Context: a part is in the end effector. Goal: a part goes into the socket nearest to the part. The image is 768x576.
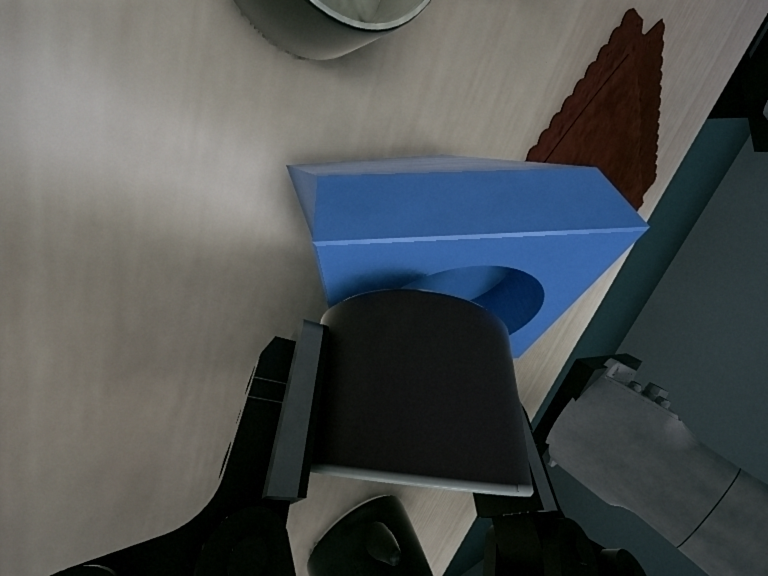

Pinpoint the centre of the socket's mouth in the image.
(454, 320)
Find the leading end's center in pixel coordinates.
(411, 331)
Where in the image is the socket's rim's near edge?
(450, 269)
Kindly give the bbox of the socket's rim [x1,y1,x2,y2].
[370, 265, 544, 355]
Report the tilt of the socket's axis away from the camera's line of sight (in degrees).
63 degrees
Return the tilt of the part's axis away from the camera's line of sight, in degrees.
67 degrees
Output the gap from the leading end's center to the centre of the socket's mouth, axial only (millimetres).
7 mm
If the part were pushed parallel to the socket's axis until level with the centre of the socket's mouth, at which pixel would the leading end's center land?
(408, 311)
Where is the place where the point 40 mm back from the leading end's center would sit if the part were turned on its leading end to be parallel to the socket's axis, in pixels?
(434, 478)
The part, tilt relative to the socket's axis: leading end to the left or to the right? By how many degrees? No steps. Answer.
Right, 11 degrees
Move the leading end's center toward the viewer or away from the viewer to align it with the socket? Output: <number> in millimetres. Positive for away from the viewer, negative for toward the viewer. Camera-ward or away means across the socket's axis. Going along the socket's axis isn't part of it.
12
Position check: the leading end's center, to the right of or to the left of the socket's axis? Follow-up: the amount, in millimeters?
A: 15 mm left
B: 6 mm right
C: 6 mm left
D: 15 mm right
A
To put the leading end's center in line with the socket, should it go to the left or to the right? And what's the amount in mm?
Right, 15 mm
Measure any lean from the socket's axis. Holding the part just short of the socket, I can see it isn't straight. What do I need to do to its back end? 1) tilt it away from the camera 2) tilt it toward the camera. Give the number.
2
